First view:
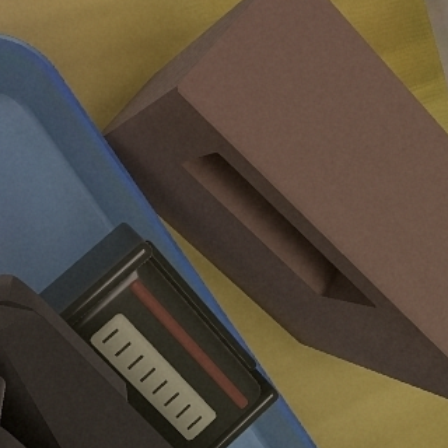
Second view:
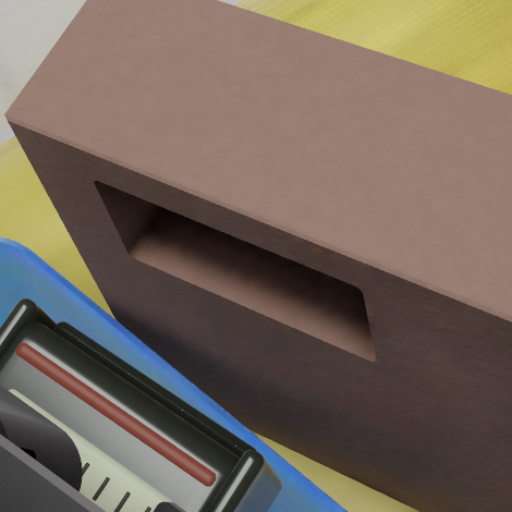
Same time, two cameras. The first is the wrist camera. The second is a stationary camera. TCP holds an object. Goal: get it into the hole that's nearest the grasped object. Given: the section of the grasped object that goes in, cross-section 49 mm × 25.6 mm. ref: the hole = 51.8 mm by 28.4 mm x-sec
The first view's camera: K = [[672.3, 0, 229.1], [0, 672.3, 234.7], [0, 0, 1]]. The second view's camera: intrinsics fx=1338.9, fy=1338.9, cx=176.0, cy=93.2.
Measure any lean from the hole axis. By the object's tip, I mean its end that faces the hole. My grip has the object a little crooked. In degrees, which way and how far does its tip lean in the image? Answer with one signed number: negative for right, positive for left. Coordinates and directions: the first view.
-9°
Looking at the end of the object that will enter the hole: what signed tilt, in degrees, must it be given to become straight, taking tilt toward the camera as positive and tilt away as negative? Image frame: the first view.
-5°
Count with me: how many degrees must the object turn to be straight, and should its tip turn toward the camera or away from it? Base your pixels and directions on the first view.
5 degrees, away from the camera.
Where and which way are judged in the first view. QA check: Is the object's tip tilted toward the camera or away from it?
The tip is tilted 5° toward the camera.
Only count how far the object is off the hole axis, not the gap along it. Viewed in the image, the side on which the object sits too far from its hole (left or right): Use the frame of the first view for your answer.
Left
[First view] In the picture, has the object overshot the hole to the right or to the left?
It has overshot to the left.
